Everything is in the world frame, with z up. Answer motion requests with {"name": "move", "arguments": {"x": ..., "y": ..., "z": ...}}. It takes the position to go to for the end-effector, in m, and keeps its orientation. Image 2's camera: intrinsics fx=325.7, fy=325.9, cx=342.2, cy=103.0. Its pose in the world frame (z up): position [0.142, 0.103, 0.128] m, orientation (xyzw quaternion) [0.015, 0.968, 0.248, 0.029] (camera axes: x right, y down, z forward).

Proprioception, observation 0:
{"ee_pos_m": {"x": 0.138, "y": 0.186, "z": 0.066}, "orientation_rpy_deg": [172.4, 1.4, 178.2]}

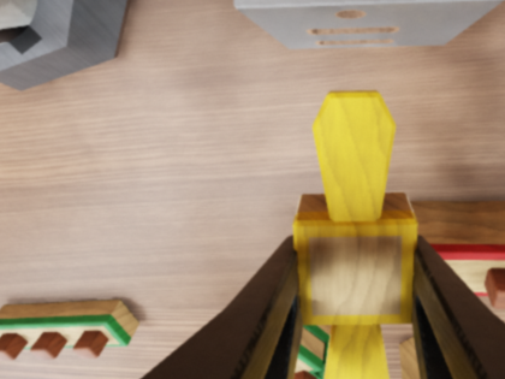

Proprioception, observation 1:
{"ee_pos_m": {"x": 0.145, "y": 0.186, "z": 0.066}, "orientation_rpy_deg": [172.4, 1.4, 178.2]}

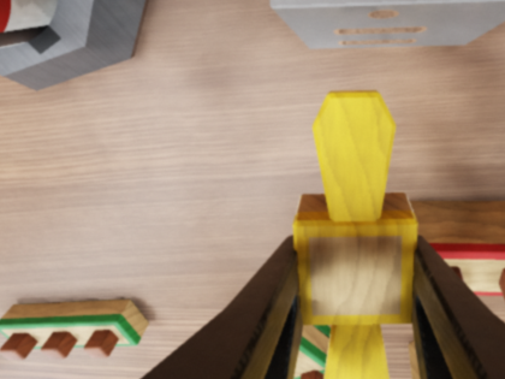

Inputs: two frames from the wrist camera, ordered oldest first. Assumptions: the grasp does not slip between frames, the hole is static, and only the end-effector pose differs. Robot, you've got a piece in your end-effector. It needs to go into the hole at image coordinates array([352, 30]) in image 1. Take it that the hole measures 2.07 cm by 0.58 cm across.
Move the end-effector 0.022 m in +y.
{"name": "move", "arguments": {"x": 0.145, "y": 0.208, "z": 0.066}}
